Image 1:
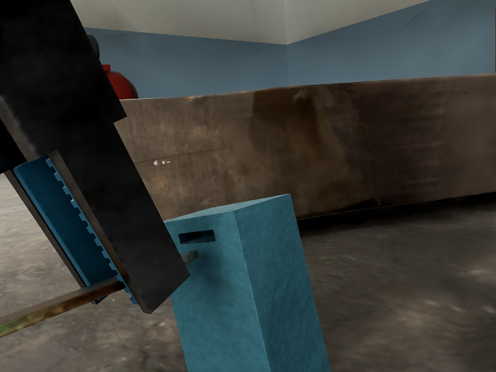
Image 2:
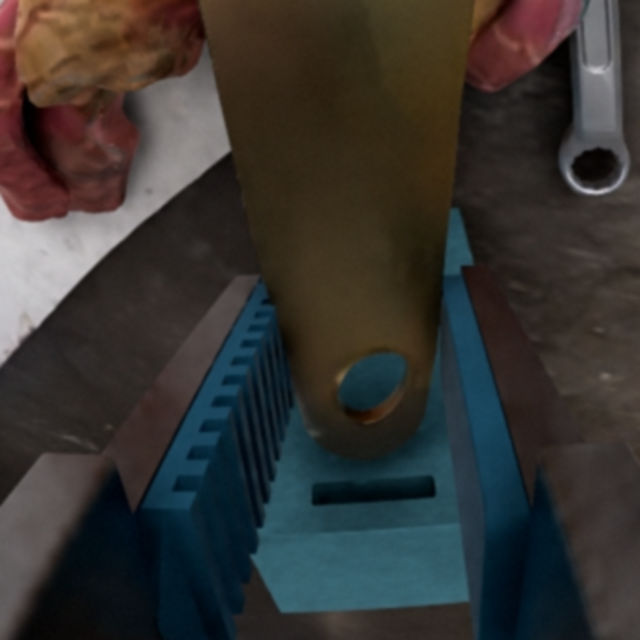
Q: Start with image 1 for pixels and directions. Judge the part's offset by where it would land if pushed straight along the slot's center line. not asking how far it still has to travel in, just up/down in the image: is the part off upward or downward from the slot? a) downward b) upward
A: a
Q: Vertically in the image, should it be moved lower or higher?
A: Higher
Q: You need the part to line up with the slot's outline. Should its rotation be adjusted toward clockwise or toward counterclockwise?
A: It should be adjusted toward clockwise.
